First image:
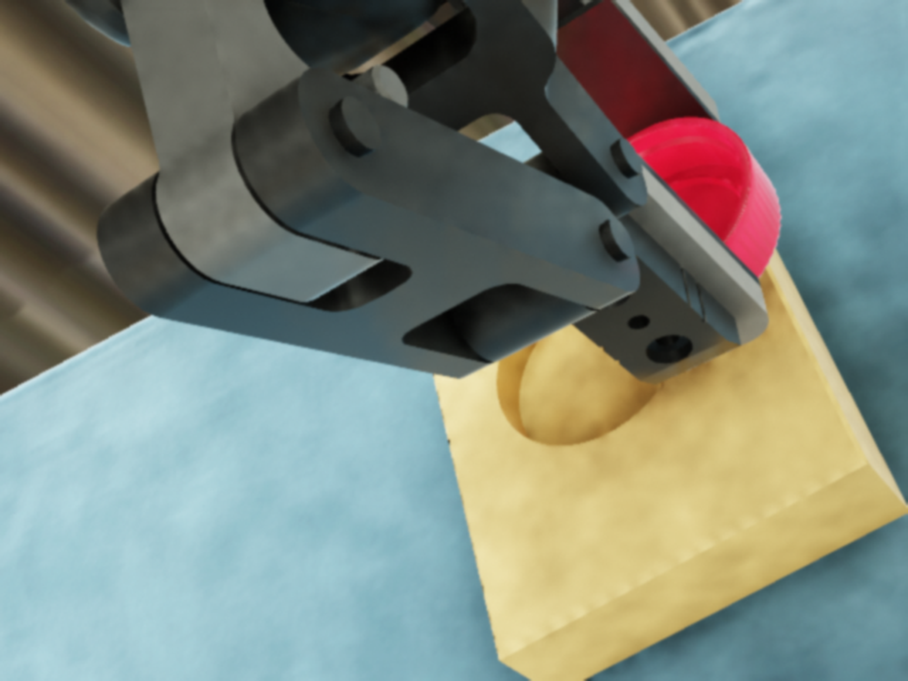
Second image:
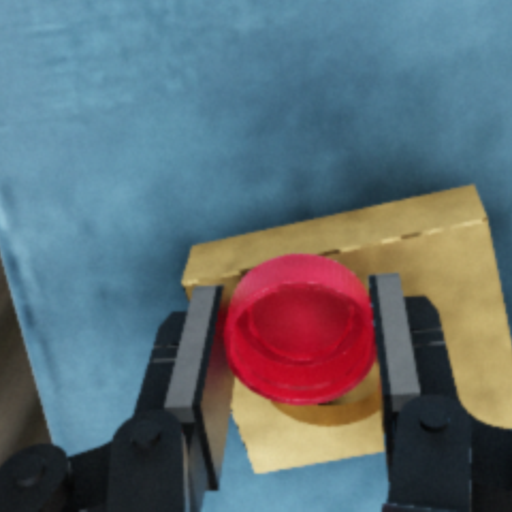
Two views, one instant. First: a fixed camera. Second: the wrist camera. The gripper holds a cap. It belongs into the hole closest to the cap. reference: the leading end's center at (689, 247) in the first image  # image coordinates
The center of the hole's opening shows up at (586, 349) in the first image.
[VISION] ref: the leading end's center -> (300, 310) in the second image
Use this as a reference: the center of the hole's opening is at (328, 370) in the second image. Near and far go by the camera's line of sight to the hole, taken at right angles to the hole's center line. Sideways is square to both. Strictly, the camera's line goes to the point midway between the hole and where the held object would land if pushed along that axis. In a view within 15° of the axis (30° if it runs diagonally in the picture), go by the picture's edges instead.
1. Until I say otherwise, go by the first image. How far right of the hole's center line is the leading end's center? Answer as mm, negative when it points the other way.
23.5

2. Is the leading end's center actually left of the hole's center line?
no
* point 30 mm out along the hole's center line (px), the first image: (486, 253)
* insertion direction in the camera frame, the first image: [0.57, 0.49, 0.66]
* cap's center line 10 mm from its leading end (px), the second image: (300, 339)
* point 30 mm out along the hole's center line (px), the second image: (329, 468)
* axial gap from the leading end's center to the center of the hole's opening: 7.4 mm
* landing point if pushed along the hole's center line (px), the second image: (301, 291)
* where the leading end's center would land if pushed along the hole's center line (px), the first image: (710, 271)
